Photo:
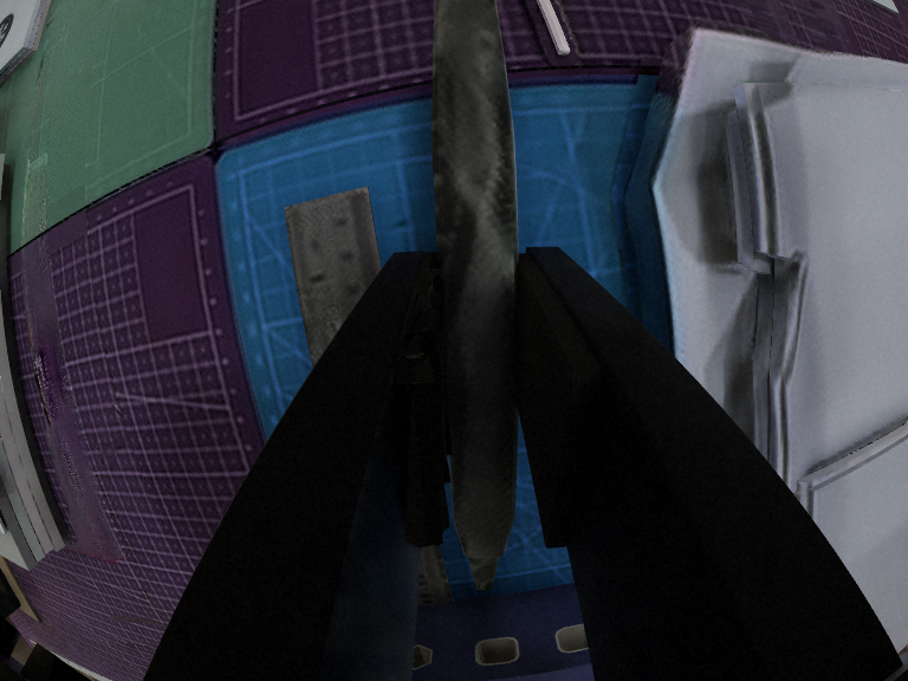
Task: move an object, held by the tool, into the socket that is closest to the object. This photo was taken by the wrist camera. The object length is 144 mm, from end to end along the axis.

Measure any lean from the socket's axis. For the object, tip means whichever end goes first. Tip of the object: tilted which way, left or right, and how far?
6° to the left

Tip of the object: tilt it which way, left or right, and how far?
6° to the right

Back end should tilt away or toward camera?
away

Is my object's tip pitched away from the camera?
Yes.

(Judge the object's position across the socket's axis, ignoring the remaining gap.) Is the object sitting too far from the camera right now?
No

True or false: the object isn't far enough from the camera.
True

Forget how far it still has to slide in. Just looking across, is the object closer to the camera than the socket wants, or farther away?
closer
